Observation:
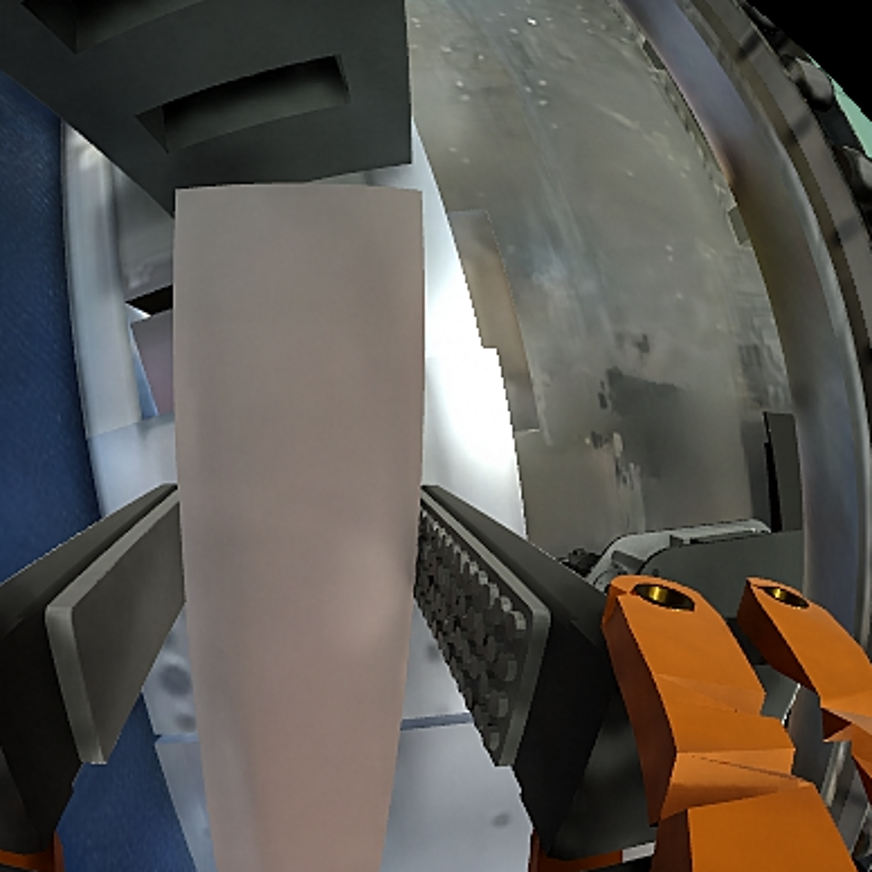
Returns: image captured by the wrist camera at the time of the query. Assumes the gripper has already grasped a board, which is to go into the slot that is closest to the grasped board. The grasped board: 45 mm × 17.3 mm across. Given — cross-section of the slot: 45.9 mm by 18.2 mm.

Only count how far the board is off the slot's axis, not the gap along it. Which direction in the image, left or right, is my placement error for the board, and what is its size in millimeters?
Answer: Right, 6.4 mm
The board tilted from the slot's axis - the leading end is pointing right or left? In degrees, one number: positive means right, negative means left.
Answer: +10
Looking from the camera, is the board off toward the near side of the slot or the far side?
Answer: Near side
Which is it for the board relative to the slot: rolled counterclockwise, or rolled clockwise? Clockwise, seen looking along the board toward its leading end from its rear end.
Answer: clockwise
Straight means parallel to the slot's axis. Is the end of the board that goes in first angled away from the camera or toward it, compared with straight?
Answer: toward
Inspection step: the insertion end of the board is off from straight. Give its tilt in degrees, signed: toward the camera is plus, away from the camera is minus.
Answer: 8°
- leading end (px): (298, 200)
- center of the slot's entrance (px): (245, 103)
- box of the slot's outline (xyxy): [134, 54, 351, 153]
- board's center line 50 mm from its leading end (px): (299, 440)
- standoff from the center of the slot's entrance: 33.4 mm
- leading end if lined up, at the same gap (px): (267, 211)
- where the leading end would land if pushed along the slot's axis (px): (272, 92)
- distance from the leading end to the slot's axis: 6.8 mm
